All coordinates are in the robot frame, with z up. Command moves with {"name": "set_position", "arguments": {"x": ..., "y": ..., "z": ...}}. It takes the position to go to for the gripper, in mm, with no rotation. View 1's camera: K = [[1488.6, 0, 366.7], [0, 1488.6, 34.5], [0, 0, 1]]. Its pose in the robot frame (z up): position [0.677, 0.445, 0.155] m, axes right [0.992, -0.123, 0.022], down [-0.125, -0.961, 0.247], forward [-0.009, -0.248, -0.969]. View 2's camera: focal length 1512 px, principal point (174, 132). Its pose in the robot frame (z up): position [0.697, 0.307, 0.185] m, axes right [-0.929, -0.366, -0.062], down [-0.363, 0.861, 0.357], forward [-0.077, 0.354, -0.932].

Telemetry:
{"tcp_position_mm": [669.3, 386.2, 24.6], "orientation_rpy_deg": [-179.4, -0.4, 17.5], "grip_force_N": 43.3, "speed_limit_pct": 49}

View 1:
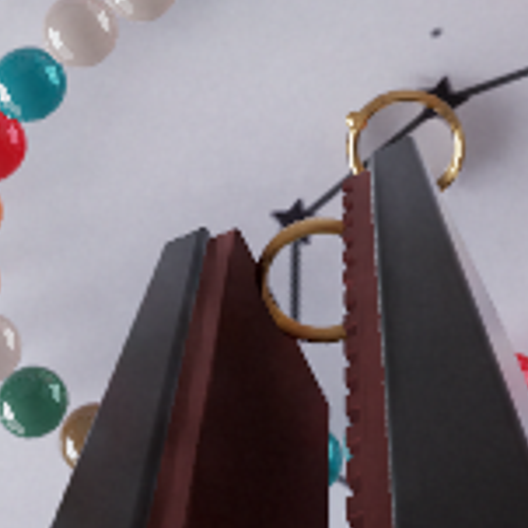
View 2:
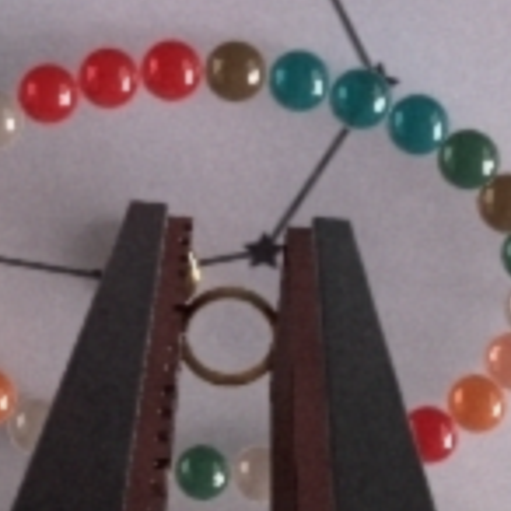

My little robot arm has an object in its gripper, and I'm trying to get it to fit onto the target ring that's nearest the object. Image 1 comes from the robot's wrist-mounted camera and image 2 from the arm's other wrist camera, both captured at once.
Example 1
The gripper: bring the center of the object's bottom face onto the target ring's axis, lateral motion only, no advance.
{"name": "set_position", "arguments": {"x": 678.2, "y": 391.5, "z": 24.6}}
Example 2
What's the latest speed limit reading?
49%
